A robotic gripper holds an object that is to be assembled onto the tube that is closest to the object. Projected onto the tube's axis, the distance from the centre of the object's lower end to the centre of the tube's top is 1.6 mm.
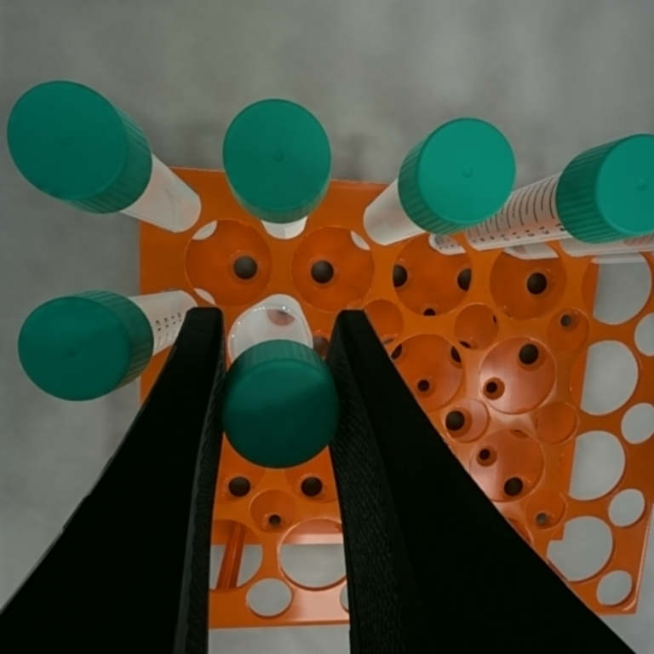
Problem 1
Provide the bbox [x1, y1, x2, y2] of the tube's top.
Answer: [227, 303, 312, 386]
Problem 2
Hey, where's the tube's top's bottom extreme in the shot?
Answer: [271, 386]
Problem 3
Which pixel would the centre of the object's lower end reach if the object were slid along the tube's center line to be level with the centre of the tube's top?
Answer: [279, 389]
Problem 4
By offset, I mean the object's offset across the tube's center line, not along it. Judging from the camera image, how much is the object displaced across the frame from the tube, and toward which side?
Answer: 1.5 mm toward the right
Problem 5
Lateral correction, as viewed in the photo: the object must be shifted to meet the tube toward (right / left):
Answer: Left
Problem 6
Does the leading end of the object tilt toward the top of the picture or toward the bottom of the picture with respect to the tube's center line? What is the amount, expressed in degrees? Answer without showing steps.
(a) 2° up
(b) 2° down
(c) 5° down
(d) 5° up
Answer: d
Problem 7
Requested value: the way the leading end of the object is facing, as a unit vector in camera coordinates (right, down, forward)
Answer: [-0.18, -0.20, 0.96]
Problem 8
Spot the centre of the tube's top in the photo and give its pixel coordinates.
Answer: [270, 345]
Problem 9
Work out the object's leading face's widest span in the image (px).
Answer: 111 px
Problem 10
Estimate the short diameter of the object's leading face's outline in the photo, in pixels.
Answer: 103 px
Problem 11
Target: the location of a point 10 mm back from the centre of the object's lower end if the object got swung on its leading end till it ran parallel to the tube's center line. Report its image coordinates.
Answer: [277, 409]
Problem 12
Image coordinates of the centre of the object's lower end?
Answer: [279, 392]
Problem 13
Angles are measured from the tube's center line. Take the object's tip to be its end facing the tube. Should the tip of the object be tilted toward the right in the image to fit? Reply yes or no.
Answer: yes
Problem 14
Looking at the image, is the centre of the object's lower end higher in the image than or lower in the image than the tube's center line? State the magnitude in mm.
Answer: lower, 8.9 mm
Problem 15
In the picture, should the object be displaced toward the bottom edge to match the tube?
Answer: No
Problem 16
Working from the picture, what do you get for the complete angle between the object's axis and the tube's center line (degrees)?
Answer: 7°
